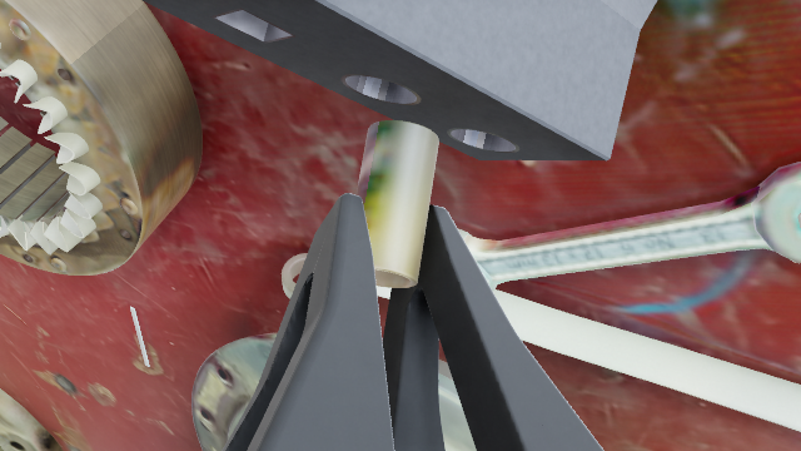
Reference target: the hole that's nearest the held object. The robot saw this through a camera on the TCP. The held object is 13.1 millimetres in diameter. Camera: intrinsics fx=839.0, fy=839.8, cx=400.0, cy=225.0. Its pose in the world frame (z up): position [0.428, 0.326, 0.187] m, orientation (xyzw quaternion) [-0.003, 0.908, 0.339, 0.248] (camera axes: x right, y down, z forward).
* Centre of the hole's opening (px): [381, 90]
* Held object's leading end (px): [403, 135]
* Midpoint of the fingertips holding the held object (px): [380, 217]
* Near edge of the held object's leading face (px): [407, 121]
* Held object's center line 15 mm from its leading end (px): [390, 212]
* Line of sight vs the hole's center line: 74°
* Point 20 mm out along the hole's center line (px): [353, 190]
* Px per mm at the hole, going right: 5.3
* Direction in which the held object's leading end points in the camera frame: [0.15, -0.94, 0.29]
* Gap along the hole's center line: 8.5 mm
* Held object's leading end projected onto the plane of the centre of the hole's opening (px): [415, 91]
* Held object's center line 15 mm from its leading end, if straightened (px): [382, 214]
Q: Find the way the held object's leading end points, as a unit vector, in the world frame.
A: [0.16, -0.52, -0.84]
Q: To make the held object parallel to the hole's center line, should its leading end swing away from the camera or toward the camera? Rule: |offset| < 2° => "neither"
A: Toward
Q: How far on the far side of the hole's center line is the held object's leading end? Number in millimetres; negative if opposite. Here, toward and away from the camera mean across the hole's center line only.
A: -5.2
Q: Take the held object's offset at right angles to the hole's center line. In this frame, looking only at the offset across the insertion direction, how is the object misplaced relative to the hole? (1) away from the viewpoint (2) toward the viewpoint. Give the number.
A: 2
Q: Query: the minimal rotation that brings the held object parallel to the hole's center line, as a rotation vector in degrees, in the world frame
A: [-7, 7, -6]
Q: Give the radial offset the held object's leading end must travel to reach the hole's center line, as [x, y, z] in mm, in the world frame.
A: [8.0, 1.1, -0.9]
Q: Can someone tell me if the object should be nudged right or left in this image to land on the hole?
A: It should be nudged left.
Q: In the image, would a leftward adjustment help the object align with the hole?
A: Yes
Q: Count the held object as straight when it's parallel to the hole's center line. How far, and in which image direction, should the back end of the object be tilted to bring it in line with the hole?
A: 5° to the left
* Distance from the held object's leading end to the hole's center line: 8.1 mm
